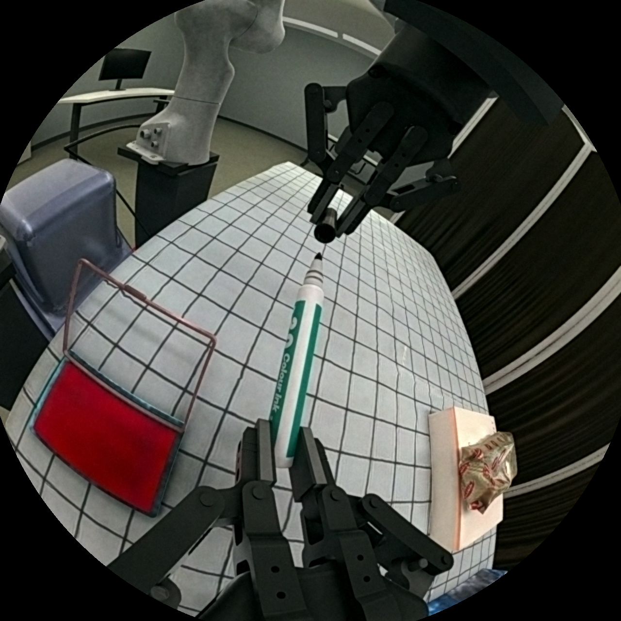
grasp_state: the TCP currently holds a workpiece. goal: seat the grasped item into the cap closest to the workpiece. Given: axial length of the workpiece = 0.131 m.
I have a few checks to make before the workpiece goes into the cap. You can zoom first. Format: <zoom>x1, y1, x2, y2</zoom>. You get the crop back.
<zoom>250, 210, 350, 310</zoom>
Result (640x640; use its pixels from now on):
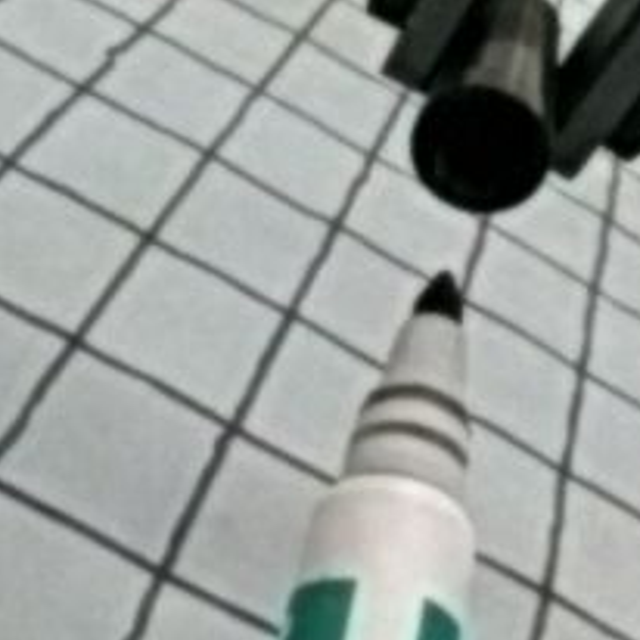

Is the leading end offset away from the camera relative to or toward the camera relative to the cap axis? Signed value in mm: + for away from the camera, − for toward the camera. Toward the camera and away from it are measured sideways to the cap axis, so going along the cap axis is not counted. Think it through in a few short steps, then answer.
Leading end at (446, 273), cap at (479, 153)
Gap along the axis ≈ 15.8 mm
Pushed straight in, it lands at (463, 208)
Its miss has a component of 57.5 px away from the camera
Scale that way ≈ 7.82 px/mm
Offset = 57.5 / 7.82 = 7.4 mm
Final answer: 7.4

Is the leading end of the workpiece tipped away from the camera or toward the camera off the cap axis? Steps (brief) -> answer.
Leading end at (446, 273)
30 mm back along its center line: (395, 517)
If it were straight, that would be at (404, 436)
The difference has a component of 96.0 px away from the camera
At about 8.54 px/mm, that's 96.0 / 8.54 = 11.2 mm
Its back end leans asin(11.2 / 30) = 22° that way, so its leading end points toward the camera
Final answer: toward

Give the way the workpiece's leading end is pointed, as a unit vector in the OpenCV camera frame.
[0.18, -0.90, 0.40]

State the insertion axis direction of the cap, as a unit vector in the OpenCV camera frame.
[0.16, -0.68, 0.71]
